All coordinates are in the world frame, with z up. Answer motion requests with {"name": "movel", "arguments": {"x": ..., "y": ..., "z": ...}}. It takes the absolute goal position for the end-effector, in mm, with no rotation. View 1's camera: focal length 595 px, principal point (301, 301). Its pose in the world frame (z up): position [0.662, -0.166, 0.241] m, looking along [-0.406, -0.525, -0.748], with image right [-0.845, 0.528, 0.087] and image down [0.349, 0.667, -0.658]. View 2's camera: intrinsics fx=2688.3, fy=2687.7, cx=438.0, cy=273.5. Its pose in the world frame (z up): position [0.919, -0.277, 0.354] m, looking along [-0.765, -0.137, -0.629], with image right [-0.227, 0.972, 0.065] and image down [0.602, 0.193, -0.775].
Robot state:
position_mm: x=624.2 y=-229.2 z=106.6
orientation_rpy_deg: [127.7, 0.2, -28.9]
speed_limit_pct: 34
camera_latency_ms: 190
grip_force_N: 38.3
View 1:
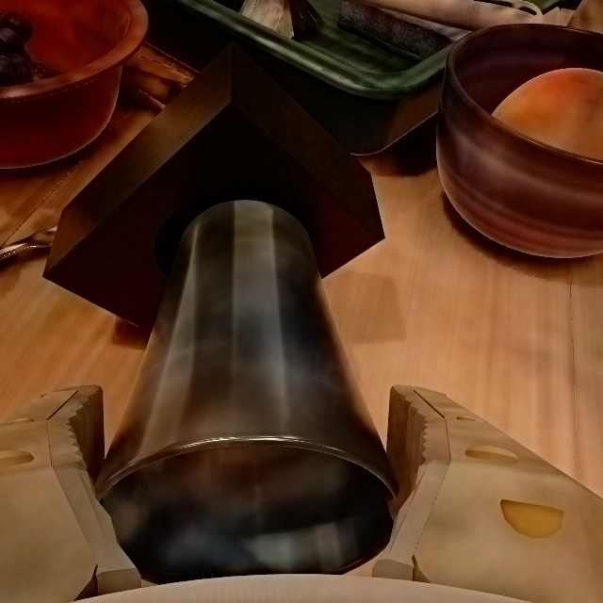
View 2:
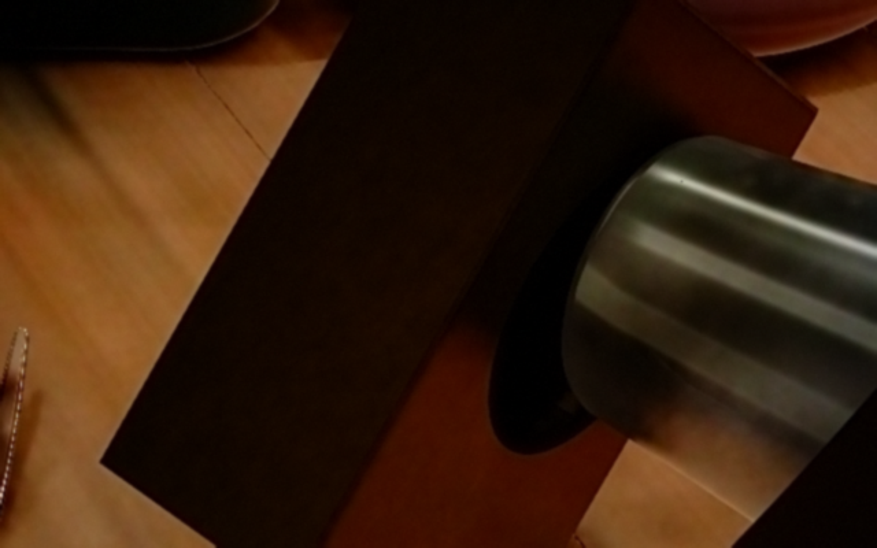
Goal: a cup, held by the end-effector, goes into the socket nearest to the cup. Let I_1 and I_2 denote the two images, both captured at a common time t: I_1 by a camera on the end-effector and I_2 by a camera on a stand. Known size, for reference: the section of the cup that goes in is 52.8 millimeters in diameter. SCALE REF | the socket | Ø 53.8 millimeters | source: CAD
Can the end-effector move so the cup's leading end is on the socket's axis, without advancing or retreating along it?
{"name": "movel", "arguments": {"x": 630.3, "y": -232.5, "z": 101.1}}
